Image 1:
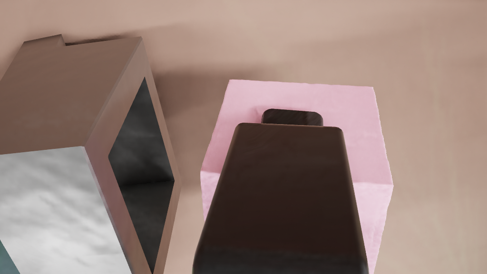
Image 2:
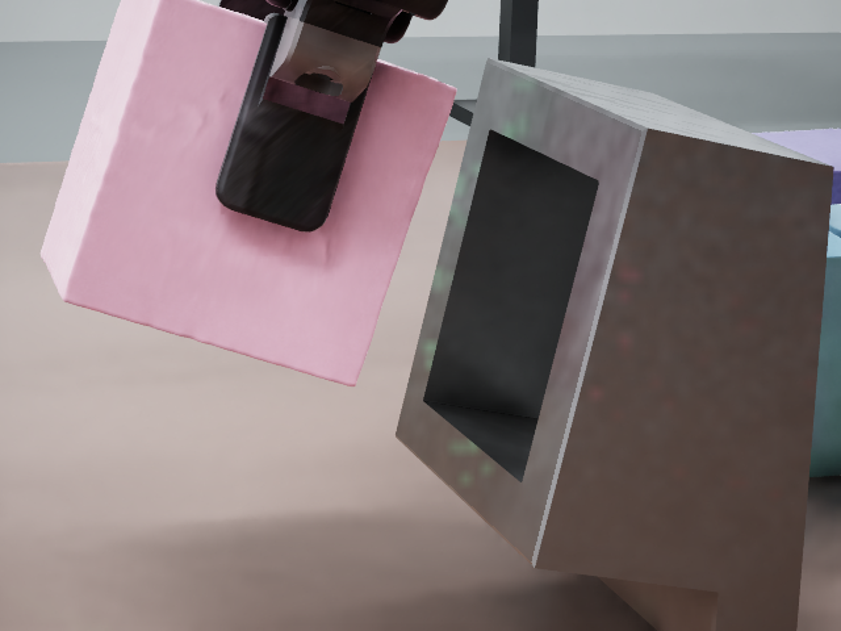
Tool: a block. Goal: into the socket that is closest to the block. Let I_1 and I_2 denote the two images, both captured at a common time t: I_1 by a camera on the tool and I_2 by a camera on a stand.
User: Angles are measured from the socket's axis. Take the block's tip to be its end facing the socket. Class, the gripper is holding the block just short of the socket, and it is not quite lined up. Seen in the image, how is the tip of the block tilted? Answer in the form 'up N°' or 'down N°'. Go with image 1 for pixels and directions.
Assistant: up 9°
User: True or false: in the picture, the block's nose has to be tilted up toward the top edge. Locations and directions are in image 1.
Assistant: False
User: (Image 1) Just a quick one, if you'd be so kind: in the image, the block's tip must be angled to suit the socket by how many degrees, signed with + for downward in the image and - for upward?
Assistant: +9°
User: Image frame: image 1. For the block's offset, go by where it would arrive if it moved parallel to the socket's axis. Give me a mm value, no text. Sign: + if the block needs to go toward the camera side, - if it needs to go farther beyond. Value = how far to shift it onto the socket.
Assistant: -10.0
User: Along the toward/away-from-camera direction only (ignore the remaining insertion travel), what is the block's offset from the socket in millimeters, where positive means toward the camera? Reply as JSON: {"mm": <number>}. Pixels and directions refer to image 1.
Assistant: {"mm": 10.0}
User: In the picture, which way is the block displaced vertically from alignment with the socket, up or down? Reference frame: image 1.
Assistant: Down
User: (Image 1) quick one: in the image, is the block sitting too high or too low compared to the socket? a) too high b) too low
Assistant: b
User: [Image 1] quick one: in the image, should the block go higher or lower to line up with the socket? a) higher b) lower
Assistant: a
